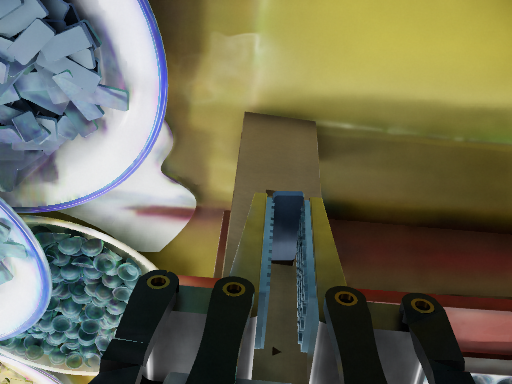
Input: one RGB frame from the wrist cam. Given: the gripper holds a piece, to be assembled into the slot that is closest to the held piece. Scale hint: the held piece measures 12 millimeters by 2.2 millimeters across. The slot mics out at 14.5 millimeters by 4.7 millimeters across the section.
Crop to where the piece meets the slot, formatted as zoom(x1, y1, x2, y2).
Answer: zoom(200, 170, 350, 320)
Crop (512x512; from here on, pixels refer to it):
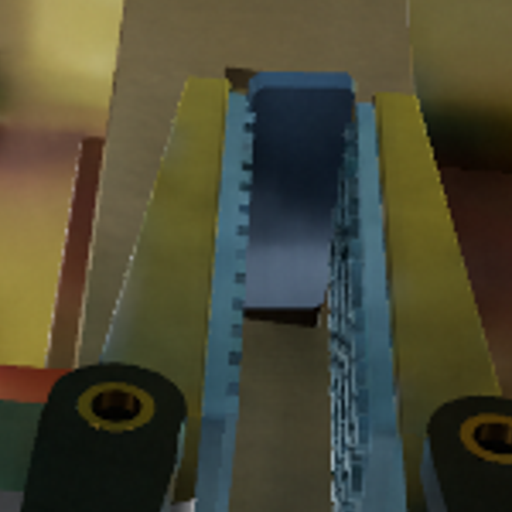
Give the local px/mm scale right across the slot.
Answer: 7.9
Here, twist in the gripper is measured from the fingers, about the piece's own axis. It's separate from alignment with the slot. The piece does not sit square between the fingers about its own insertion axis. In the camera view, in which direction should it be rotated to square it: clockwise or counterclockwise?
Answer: Clockwise
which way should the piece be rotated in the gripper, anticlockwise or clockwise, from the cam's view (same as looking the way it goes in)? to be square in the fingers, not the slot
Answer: clockwise
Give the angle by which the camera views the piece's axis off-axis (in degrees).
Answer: 46°
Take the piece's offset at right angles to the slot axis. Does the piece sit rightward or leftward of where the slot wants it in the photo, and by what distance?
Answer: Rightward, 1 mm
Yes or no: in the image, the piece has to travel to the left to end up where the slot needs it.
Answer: Yes
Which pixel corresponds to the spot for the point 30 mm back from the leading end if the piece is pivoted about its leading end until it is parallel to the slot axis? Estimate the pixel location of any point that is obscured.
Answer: (319, 114)
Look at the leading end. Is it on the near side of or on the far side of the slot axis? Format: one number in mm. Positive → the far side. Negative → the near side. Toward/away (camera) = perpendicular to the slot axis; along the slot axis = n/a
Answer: -7
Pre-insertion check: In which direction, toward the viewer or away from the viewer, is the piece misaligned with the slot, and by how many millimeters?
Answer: Toward the viewer, 7 mm
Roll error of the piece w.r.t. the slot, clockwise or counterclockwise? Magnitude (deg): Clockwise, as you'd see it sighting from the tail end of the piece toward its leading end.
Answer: counterclockwise, 7°
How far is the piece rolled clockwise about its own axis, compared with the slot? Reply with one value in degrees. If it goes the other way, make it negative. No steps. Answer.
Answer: -7
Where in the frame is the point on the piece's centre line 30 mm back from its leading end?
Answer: (300, 109)
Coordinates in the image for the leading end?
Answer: (276, 303)
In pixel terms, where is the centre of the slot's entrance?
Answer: (266, 308)
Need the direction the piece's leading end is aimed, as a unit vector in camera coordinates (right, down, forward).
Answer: [-0.06, 0.80, 0.60]
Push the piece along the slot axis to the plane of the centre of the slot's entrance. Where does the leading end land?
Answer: (266, 347)
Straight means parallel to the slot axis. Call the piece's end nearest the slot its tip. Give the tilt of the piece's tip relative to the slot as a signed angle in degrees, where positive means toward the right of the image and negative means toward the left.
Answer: +4°
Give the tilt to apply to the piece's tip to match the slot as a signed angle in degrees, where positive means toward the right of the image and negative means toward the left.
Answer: -4°
